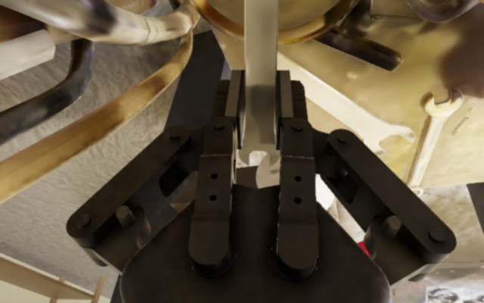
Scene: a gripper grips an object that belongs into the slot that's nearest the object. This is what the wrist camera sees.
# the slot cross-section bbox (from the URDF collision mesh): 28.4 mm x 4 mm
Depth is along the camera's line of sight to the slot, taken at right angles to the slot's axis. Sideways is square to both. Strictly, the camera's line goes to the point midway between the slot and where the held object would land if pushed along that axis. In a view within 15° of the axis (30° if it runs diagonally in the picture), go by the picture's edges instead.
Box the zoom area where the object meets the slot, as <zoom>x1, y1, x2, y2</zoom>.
<zoom>100, 30, 330, 260</zoom>
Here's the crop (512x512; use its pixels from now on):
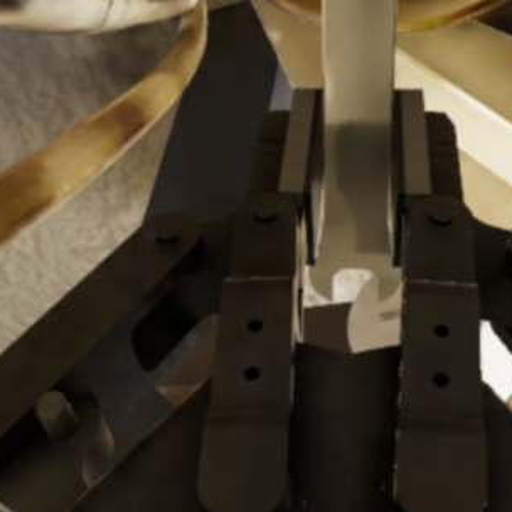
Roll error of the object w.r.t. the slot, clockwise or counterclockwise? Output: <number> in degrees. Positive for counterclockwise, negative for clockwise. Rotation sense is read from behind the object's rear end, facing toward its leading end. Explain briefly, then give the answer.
Across its leading end, its midline runs from (324, 298) to (386, 300)
Matched to the slot, that would run from (324, 297) to (386, 300)
So it's rolled about 2° counterclockwise
Answer: 2
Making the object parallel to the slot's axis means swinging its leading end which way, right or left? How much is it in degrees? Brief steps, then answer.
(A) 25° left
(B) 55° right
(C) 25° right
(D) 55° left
Leading end at (355, 299)
50 mm back along its center line: (356, 173)
If it were straight, that would be at (267, 195)
The difference has a component of 83.4 px right
At about 3.95 px/mm, that's 83.4 / 3.95 = 21.1 mm
Its rear end leans asin(21.1 / 50) = 25° that way, so its leading end points left
Answer: C
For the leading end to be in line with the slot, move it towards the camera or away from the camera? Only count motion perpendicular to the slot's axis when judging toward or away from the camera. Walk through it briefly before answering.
Leading end at (355, 299), slot at (415, 309)
Gap along the axis ≈ 36.3 mm
Pushed straight in, it lands at (404, 357)
Its miss has a component of 31.5 px towards the camera
Scale that way ≈ 2.29 px/mm
Offset = 31.5 / 2.29 = 13.8 mm
Answer: Away
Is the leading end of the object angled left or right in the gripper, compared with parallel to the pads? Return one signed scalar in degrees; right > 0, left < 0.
0
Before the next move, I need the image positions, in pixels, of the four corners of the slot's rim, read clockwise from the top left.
(378, 313), (453, 294), (454, 304), (378, 322)
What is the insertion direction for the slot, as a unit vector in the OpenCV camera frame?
[0.49, 0.56, 0.67]
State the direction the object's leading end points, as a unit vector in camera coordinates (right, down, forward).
[0.03, 0.66, 0.75]
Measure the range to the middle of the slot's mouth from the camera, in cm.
26.2 cm
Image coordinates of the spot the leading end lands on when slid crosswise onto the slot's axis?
(369, 248)
